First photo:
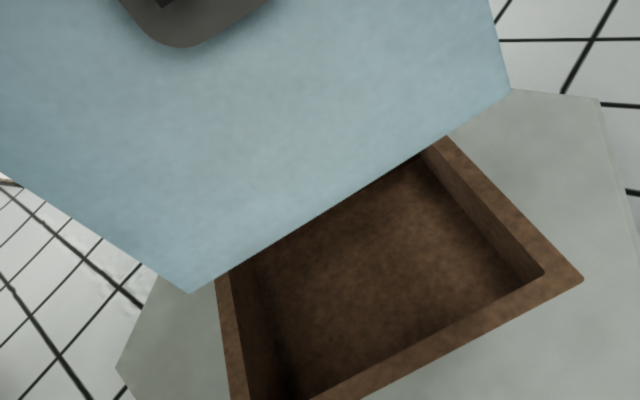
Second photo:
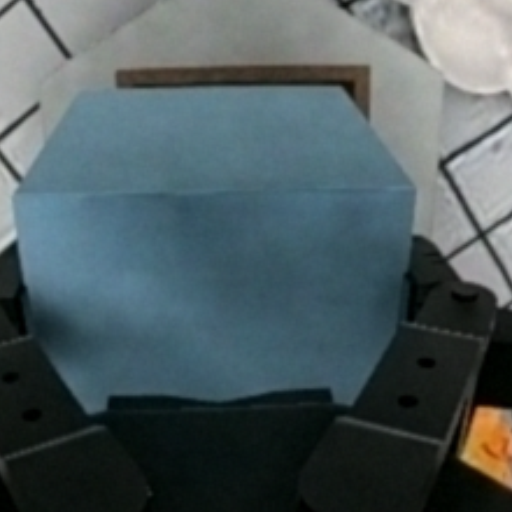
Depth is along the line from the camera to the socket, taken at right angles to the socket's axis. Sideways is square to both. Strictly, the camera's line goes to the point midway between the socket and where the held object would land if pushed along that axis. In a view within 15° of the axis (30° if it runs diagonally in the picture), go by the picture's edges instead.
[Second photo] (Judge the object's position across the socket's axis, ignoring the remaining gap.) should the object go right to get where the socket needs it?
yes

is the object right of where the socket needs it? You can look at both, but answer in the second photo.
no

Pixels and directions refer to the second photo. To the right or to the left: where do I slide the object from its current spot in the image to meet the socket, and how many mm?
To the right, 10.7 mm

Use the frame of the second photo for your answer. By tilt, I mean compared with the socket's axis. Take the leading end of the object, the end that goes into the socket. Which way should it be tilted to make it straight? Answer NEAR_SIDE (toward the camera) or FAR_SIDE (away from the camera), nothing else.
FAR_SIDE

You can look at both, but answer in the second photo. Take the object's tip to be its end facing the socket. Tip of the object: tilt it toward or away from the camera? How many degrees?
Away, 4°

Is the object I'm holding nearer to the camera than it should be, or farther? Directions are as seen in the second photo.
It's nearer than it should be.

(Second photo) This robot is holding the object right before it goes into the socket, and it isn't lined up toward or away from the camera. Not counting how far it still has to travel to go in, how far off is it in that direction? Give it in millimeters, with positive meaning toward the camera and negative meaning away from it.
+8.1 mm
